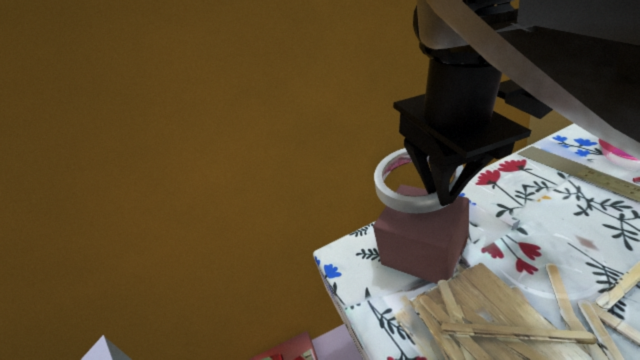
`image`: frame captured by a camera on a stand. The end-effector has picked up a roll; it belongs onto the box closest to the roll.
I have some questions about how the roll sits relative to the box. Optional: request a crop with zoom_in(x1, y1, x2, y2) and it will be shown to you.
zoom_in(320, 110, 500, 290)
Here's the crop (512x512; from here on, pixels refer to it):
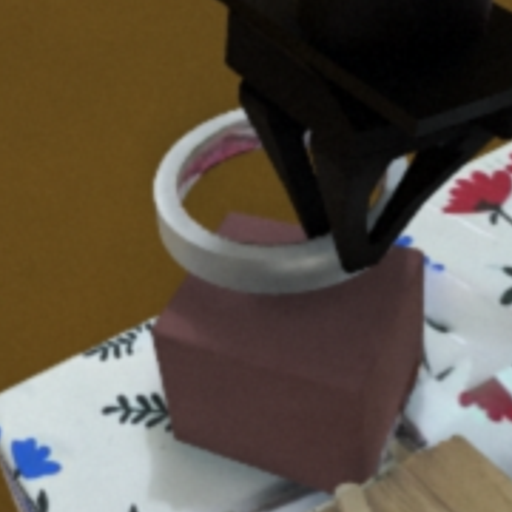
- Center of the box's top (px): (286, 288)
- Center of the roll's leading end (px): (278, 207)
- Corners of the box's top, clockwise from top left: (228, 209), (424, 247), (359, 389), (148, 329)
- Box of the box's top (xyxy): [148, 209, 424, 389]
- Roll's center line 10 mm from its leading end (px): (277, 189)
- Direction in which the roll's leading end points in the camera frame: [0.20, 0.74, 0.64]
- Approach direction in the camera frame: [0.24, 0.77, 0.59]
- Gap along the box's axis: 13.2 mm
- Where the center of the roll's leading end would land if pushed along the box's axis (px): (280, 231)
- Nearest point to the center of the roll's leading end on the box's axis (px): (283, 263)
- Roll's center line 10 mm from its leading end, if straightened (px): (276, 188)
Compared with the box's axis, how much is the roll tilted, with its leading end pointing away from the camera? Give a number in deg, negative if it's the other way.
3
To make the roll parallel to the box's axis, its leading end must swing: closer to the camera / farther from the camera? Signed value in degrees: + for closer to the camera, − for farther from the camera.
3
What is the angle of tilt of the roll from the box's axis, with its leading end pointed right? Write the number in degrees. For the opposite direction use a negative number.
-3
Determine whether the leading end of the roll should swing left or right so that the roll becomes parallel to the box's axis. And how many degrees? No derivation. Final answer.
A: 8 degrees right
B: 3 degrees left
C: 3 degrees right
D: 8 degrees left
C
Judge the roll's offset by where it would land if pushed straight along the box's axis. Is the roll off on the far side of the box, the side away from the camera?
Yes
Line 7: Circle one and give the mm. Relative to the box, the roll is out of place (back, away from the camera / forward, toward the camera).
Back, away from the camera, 34.3 mm
